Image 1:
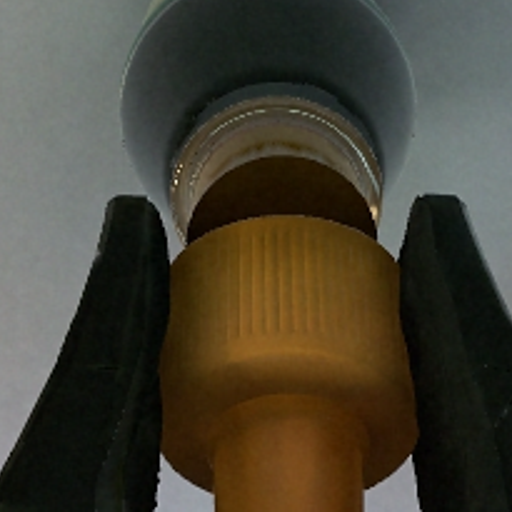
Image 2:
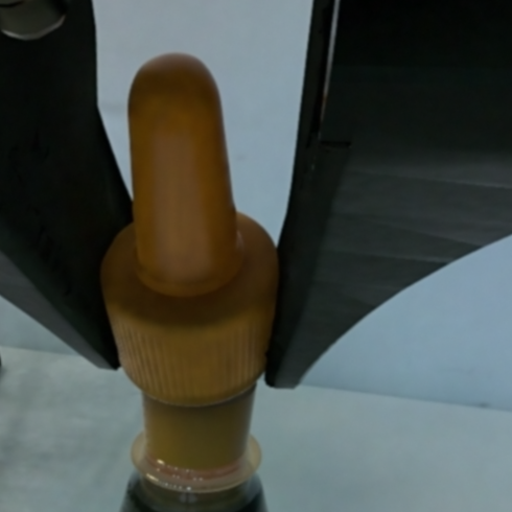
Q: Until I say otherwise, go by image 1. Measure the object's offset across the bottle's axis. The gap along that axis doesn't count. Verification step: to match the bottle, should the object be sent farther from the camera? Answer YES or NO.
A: NO
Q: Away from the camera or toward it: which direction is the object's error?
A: Away from the camera.
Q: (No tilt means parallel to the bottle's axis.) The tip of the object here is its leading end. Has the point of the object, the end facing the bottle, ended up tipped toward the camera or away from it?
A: Toward the camera
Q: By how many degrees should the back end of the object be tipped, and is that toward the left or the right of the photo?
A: 3.1°, toward the right.
